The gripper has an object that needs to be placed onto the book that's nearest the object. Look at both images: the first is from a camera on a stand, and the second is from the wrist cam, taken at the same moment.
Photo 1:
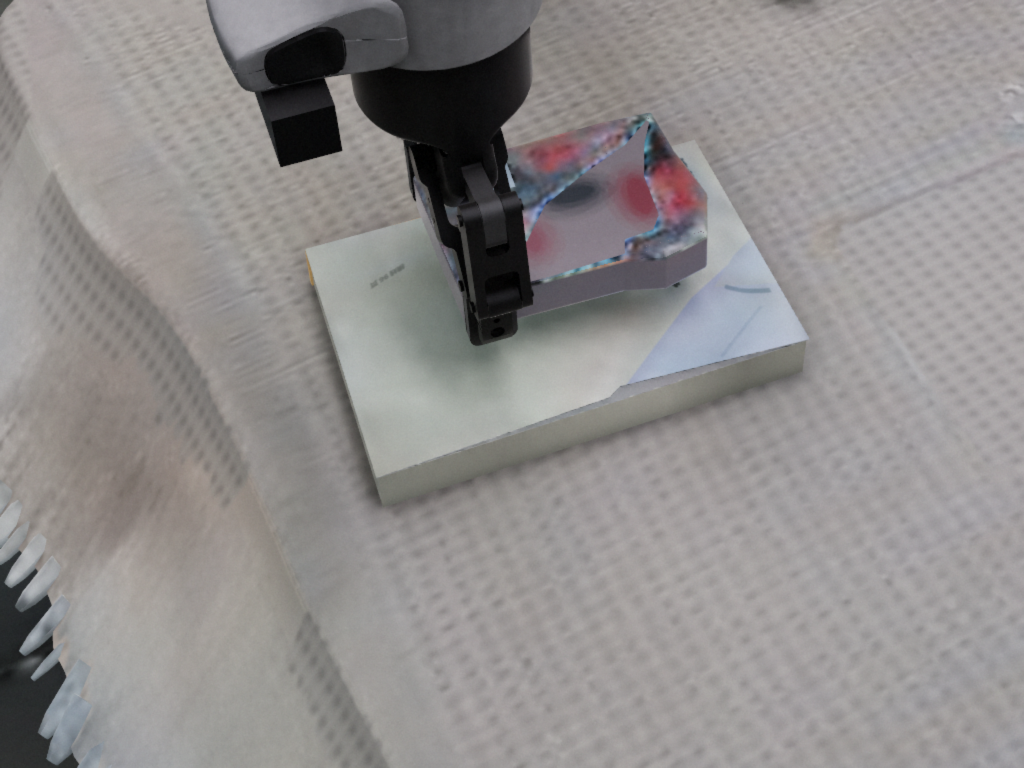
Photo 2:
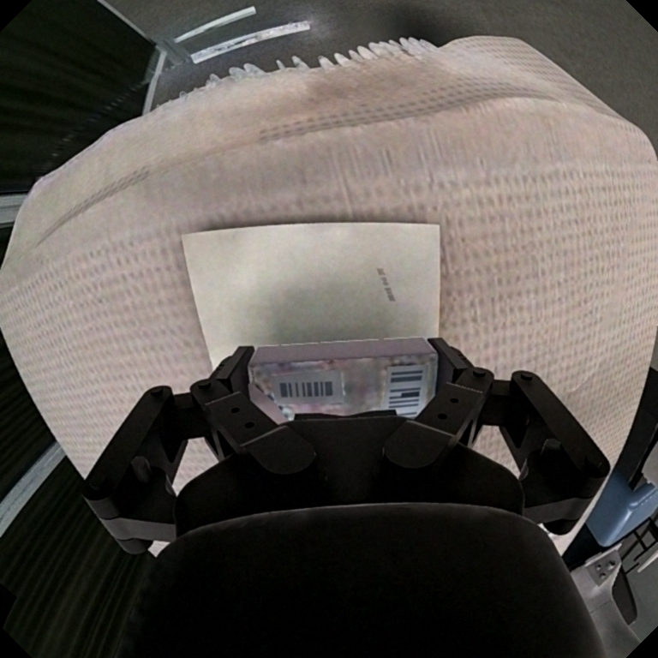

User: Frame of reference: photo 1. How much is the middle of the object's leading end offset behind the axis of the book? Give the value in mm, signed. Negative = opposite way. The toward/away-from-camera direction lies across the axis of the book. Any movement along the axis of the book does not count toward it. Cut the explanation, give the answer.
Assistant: 12.6
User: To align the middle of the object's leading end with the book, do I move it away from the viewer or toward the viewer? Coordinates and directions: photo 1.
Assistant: toward
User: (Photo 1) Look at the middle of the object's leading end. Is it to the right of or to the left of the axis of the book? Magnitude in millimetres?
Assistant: right, 12.3 mm
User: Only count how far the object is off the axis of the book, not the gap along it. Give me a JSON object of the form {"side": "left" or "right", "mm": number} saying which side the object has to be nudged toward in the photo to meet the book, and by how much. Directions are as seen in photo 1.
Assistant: {"side": "left", "mm": 12.3}
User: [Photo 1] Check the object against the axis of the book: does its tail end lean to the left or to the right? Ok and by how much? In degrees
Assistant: left, 2 deg
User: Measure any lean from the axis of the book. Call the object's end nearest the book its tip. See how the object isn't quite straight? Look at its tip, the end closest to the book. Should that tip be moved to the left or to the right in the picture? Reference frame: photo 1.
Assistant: Left
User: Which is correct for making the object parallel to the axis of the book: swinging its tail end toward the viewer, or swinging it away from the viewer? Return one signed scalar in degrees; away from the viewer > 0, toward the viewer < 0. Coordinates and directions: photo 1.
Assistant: -1
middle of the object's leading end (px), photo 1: (570, 239)
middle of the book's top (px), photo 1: (545, 297)
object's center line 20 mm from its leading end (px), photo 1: (568, 209)
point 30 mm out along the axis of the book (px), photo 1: (543, 254)
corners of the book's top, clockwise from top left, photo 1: (290, 252), (694, 138), (815, 343), (377, 476)
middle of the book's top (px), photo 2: (323, 393)
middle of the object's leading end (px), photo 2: (339, 438)
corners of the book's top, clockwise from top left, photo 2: (181, 235), (440, 211), (420, 489), (251, 499)
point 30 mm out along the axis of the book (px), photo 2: (323, 423)
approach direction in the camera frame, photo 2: [0.00, -0.35, 0.94]
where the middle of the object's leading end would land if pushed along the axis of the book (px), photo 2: (338, 413)
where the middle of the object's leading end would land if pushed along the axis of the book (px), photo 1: (570, 276)
